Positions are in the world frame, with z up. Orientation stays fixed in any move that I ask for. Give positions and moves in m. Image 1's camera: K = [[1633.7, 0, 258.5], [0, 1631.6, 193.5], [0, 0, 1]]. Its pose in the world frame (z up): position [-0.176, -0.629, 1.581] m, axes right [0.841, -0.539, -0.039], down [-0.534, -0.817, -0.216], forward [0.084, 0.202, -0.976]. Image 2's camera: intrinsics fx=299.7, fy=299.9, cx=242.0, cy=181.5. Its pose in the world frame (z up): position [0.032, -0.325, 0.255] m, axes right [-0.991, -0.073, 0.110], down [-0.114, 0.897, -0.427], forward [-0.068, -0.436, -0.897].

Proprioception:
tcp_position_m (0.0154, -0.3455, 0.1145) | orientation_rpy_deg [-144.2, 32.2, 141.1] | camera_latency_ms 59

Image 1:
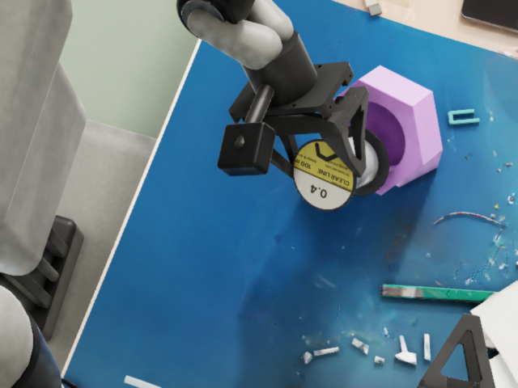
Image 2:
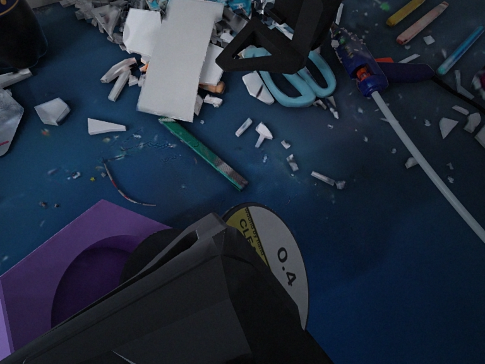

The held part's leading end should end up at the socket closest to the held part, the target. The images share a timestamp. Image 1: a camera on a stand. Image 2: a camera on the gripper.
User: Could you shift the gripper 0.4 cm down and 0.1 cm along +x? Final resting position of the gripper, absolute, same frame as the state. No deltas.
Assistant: (0.0164, -0.3455, 0.1105)

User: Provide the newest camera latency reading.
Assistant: 59 ms

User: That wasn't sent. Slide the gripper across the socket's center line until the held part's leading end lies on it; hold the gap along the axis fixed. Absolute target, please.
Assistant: (0.0305, -0.3367, 0.1304)
